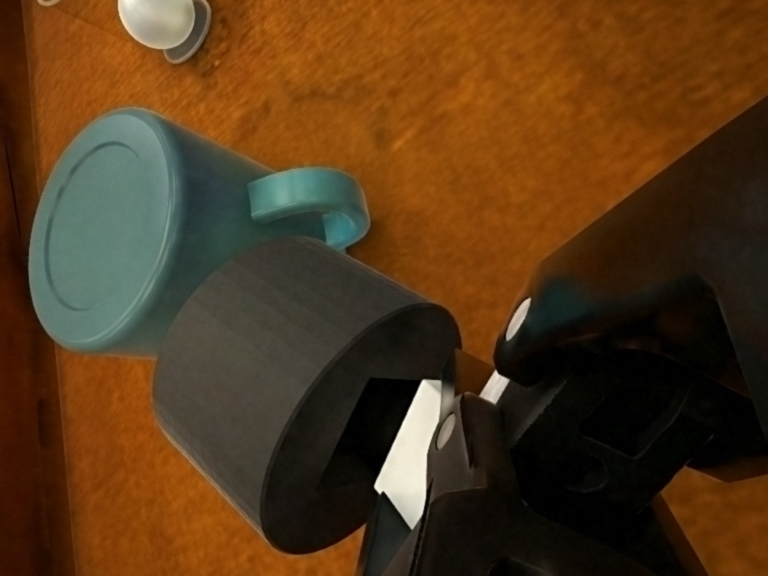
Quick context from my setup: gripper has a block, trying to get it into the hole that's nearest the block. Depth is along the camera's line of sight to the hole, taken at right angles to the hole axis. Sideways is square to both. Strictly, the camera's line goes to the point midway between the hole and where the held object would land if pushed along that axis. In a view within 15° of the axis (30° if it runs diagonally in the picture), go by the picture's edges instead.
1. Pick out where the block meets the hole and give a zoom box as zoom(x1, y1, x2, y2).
zoom(280, 246, 610, 576)
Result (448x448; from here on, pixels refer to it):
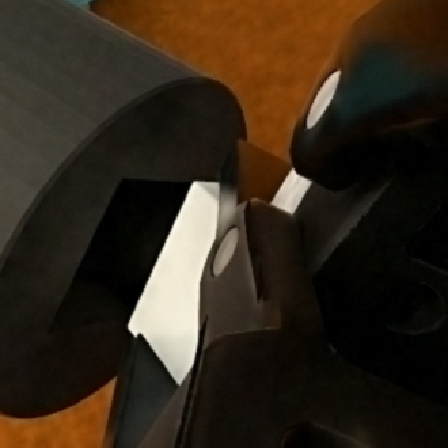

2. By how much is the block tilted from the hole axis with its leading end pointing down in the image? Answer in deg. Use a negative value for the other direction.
-8

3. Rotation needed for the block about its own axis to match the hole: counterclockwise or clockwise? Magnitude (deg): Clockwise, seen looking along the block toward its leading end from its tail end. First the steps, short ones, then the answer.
Across its leading end, its midline runs from x=185, y=321 to x=251, y=183
Matched to the hole, that would run from x=178, y=321 to x=257, y=184
So it's rolled about 7° counterclockwise
Answer: 7° clockwise

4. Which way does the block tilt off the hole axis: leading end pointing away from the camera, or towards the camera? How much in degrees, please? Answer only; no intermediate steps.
12° away
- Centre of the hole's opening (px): x=131, y=253
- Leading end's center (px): x=217, y=254
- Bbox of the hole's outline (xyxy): [46, 178, 205, 333]
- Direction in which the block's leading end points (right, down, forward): [-0.55, -0.41, 0.72]
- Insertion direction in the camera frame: [-0.73, -0.41, 0.55]
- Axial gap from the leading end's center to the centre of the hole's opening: 11.0 mm
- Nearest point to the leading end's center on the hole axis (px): x=186, y=294
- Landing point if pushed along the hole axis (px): x=162, y=215
